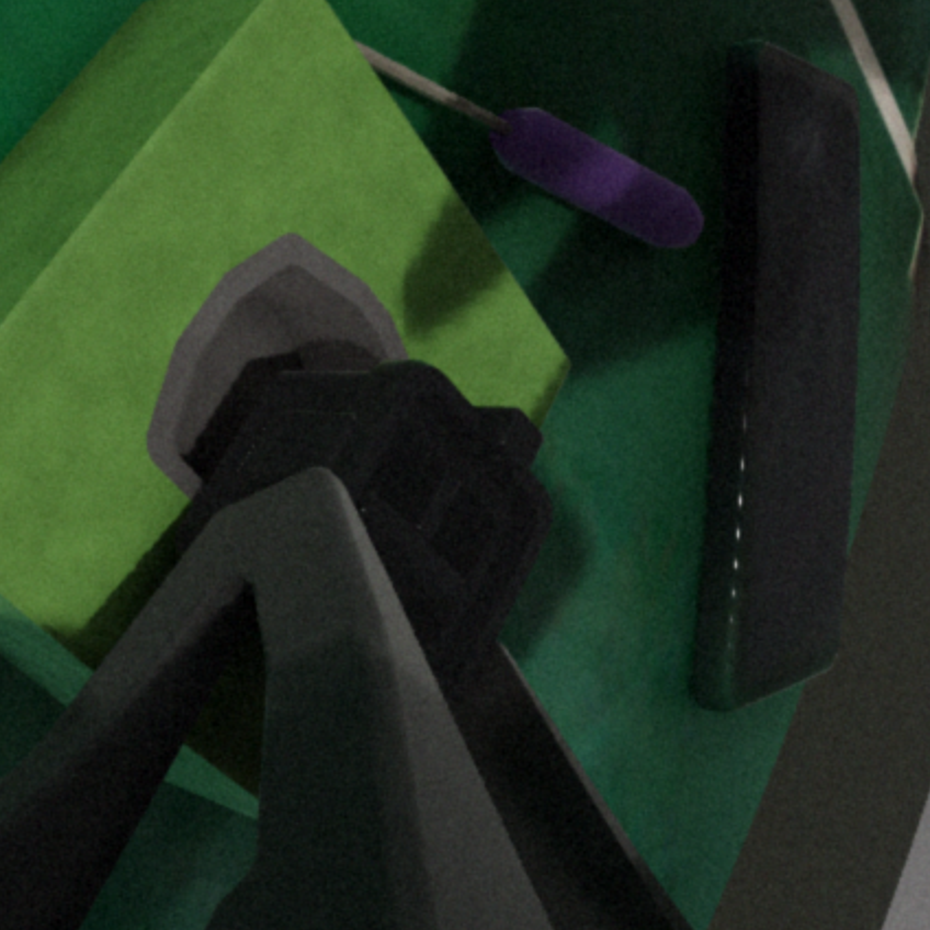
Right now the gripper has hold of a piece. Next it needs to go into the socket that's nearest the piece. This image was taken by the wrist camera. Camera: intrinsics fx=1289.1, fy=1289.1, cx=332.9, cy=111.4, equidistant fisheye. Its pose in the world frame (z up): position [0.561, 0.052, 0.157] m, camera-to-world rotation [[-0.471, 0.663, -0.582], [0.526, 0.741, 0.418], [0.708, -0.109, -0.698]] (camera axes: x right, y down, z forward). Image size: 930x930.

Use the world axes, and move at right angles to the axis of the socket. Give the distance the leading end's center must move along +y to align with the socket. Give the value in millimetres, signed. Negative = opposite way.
-5
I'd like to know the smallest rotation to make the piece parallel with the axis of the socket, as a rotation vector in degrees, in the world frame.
[-4, -1, 0]
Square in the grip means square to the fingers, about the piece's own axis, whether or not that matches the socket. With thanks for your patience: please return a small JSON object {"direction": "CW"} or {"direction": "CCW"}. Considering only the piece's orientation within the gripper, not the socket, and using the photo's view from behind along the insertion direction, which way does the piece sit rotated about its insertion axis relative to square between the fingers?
{"direction": "CCW"}
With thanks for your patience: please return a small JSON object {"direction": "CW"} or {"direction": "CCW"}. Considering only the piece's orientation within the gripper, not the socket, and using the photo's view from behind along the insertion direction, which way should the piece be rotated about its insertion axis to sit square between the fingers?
{"direction": "CW"}
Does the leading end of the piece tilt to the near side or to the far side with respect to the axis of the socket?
far side
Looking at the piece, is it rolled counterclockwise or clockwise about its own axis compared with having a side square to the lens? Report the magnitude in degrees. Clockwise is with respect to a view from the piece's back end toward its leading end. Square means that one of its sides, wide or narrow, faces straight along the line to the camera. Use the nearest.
clockwise, 28 degrees
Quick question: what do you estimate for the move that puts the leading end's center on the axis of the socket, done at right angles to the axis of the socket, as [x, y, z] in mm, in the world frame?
[-9.9, -5.2, 0.0]
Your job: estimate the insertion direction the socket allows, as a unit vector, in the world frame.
[0.00, 0.00, -1.00]
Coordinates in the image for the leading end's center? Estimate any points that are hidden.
[295, 518]
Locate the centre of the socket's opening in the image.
[301, 425]
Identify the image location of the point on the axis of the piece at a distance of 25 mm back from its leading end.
[451, 539]
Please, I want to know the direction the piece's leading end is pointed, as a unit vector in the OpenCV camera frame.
[-0.66, 0.14, 0.73]
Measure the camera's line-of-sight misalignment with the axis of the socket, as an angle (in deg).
44 degrees
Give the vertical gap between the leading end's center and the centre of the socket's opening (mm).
2 mm
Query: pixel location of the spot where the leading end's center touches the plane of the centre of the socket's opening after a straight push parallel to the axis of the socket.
[285, 516]
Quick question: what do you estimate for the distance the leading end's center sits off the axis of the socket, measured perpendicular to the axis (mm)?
11 mm
